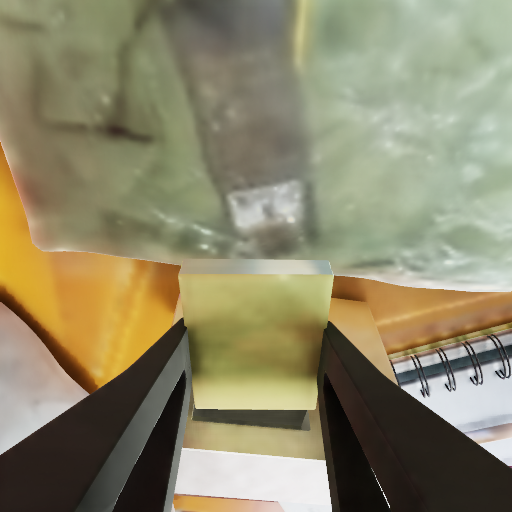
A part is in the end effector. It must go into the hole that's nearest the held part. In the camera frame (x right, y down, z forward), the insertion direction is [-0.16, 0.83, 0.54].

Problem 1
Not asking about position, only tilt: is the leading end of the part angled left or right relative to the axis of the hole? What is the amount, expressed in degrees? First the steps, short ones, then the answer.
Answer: Leading end at (255, 400)
50 mm back along its center line: (256, 269)
If it were straight, that would be at (287, 274)
The difference has a component of 30.4 px left
At about 4.0 px/mm, that's 30.4 / 4.0 = 7.6 mm
Its back end leans asin(7.6 / 50) = 9° that way, so its leading end points right
Answer: right, 9°
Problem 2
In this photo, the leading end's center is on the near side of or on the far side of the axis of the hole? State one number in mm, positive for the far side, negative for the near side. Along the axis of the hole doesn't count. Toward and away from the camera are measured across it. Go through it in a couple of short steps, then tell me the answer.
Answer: Leading end at (255, 400), hole at (251, 414)
Gap along the axis ≈ 7.2 mm
Pushed straight in, it lands at (252, 414)
Its miss has a component of 0.4 px to the near side
Scale that way ≈ 2.65 px/mm
Offset = 0.4 / 2.65 = 0.2 mm
Answer: -0.2
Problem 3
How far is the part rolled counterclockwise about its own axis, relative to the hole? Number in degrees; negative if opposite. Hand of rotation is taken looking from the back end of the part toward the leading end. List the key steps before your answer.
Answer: Across its leading end, its midline runs from (196, 400) to (314, 401)
Matched to the hole, that would run from (196, 400) to (314, 401)
So it's rolled about 0°
Answer: 0
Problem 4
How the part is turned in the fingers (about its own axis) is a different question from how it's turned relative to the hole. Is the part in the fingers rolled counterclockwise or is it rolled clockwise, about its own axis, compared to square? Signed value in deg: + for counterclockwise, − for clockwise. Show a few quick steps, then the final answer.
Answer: Across its leading end, its midline runs from (196, 400) to (314, 401)
Square in the fingers, that would run from (196, 400) to (314, 401)
So it's rolled about 0°
Answer: 0
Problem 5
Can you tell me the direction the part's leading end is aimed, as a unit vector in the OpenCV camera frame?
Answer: [-0.01, 0.85, 0.53]
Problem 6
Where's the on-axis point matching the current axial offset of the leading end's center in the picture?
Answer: (255, 400)
